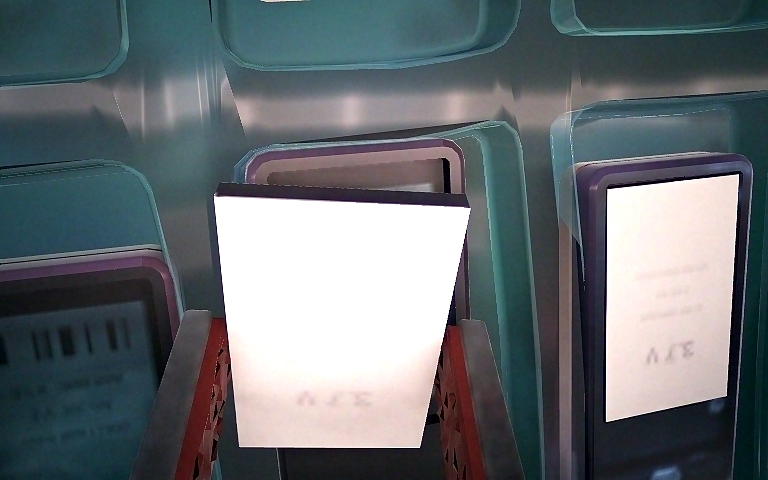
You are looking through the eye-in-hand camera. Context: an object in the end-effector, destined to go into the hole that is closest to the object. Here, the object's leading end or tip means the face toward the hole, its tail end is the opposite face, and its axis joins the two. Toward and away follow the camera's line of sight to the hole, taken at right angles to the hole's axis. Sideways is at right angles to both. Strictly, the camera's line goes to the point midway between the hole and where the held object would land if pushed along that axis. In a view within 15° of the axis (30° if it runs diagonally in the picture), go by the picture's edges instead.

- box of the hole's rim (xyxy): [265, 156, 460, 451]
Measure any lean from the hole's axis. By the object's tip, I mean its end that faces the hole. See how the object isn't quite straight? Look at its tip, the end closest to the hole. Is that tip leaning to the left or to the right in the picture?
Right
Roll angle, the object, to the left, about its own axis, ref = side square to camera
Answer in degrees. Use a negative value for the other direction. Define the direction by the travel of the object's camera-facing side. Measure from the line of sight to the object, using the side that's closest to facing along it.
-2
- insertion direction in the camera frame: [-0.24, -0.19, 0.95]
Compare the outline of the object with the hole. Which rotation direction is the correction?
Counterclockwise
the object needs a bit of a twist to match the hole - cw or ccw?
ccw
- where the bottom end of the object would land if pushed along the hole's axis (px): [322, 299]
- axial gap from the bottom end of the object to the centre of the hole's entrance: 21 mm
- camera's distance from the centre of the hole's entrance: 14.0 cm
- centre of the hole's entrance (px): [371, 306]
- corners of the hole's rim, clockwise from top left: [265, 171], [451, 156], [460, 419], [294, 451]
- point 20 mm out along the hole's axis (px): [392, 334]
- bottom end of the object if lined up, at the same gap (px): [394, 336]
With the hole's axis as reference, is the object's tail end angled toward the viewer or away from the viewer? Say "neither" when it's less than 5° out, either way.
away
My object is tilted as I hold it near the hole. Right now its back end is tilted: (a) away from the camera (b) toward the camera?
a
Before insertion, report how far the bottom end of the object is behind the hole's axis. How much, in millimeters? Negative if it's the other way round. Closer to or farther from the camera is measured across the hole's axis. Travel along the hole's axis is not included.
-8
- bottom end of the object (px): [337, 329]
